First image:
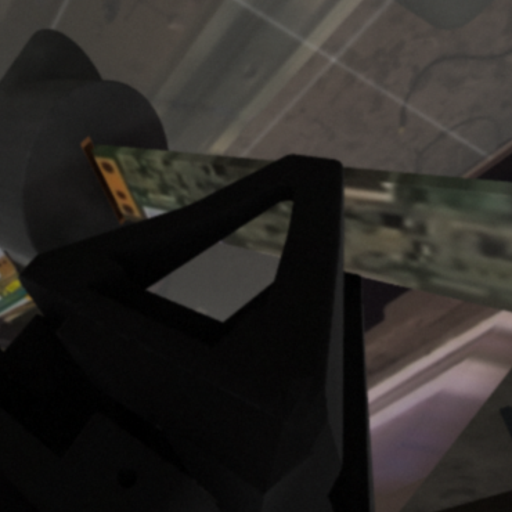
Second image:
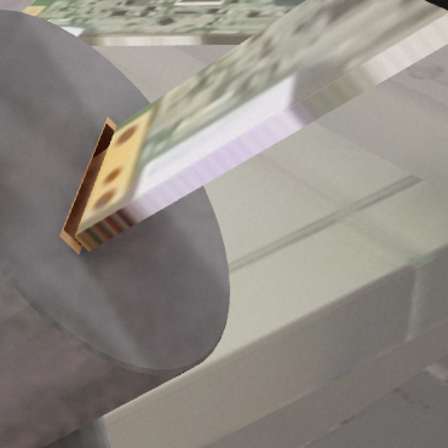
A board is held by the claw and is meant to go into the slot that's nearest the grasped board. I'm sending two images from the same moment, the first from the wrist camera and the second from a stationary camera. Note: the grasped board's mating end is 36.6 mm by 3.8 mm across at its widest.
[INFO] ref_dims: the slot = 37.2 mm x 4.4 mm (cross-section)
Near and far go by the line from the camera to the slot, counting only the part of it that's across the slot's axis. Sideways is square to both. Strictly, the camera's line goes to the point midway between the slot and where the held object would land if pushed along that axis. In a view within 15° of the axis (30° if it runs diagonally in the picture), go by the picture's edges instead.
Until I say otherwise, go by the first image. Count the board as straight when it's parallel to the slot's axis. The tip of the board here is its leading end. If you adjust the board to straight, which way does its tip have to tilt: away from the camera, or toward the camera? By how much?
Away from the camera, 2 degrees
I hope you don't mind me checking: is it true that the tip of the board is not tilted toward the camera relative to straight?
No
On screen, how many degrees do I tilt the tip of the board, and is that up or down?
2°, up
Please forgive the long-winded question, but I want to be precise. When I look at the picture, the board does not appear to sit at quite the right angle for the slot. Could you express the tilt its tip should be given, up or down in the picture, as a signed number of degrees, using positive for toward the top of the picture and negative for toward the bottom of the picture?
+2°
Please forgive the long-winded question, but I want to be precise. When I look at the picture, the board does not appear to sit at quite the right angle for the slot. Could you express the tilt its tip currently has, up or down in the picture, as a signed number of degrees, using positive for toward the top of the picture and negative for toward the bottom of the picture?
-2°
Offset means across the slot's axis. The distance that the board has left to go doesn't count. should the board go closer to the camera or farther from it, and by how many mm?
closer to the camera, 1.9 mm
